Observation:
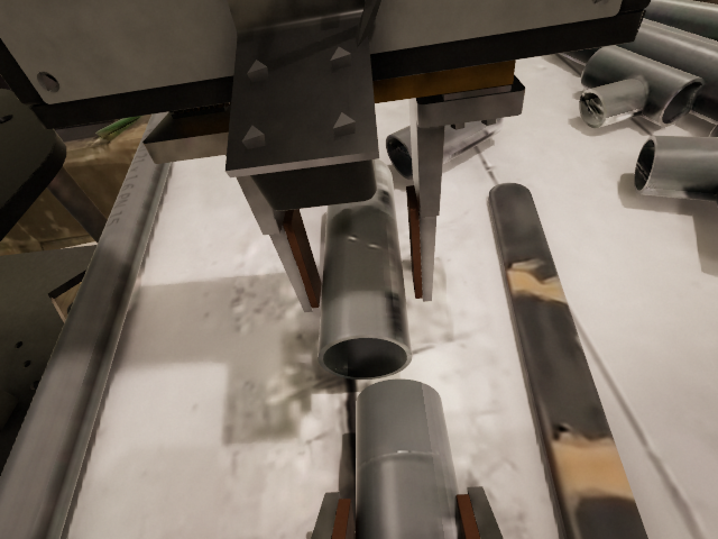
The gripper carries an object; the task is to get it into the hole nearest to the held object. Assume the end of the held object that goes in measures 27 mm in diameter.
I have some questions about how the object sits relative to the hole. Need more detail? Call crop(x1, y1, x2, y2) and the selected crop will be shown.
crop(260, 240, 550, 530)
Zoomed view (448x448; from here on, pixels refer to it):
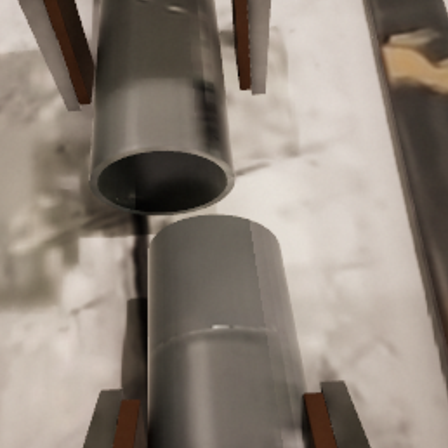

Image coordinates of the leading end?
[214, 253]

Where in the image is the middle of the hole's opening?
[161, 182]

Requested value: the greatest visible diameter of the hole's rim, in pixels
130 px

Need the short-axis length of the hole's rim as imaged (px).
61 px

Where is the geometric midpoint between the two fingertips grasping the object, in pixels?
[224, 435]

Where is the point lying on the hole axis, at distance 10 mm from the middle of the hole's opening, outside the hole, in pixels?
[163, 224]

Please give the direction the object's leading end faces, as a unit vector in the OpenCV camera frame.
[0.03, -0.63, 0.78]

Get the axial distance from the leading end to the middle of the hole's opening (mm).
17.6 mm

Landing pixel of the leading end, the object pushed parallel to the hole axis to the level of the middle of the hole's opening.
[207, 175]

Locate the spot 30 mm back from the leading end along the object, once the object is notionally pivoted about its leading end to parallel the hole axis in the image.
[228, 426]

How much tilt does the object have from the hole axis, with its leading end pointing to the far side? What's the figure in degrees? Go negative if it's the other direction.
11

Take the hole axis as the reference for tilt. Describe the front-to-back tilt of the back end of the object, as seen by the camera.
Leaning toward the camera

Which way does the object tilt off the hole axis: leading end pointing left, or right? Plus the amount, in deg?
right, 2°

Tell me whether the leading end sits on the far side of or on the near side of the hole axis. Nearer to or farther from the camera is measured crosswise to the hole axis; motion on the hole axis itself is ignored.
near side

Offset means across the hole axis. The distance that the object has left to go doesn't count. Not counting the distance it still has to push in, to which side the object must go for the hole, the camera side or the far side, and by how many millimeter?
To the far side, 2.4 mm.
